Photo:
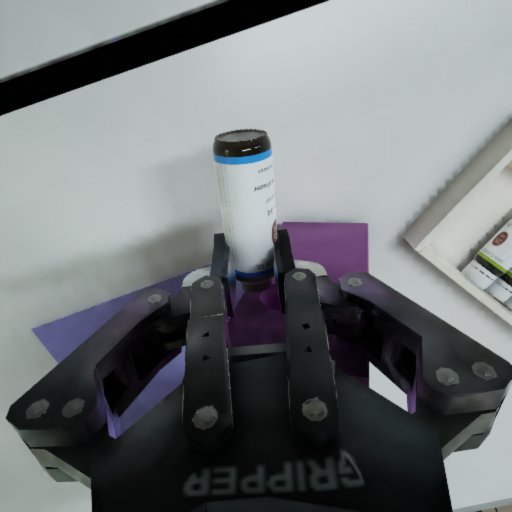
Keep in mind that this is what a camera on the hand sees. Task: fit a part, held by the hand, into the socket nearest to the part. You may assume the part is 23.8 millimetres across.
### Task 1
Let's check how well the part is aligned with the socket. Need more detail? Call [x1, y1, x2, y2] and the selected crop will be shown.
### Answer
[100, 90, 360, 350]
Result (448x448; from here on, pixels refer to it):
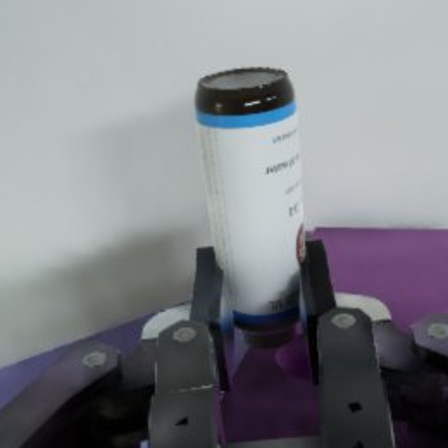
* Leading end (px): (268, 332)
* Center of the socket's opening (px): (324, 353)
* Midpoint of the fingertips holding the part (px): (263, 273)
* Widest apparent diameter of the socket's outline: 97 px
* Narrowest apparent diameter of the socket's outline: 52 px
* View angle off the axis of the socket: 58 degrees
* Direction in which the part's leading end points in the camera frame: [0.08, 0.85, 0.52]
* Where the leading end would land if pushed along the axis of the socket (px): (271, 358)
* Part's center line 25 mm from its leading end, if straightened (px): (261, 251)

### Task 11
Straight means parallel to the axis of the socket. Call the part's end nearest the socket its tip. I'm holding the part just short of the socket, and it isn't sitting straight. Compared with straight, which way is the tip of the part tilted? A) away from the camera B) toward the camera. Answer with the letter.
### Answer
A

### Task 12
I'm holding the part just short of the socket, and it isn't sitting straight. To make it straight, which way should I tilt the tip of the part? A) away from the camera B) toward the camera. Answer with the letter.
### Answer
B

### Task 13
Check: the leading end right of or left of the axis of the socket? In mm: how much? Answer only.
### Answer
15.7 mm left

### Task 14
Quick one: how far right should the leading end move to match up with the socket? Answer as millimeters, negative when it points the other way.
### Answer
+15.7
